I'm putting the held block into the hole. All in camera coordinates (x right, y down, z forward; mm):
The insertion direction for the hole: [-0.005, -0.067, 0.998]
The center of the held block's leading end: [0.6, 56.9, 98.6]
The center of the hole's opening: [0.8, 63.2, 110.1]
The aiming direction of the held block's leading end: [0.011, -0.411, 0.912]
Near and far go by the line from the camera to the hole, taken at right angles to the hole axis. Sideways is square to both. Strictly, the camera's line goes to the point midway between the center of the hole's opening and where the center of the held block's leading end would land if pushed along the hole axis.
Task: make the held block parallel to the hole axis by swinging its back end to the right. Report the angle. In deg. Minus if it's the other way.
1.3
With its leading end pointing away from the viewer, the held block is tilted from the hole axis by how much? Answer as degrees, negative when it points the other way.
-20.4
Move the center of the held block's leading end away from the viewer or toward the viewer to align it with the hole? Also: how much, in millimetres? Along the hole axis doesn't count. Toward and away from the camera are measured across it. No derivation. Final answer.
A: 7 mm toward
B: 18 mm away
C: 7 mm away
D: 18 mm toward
C
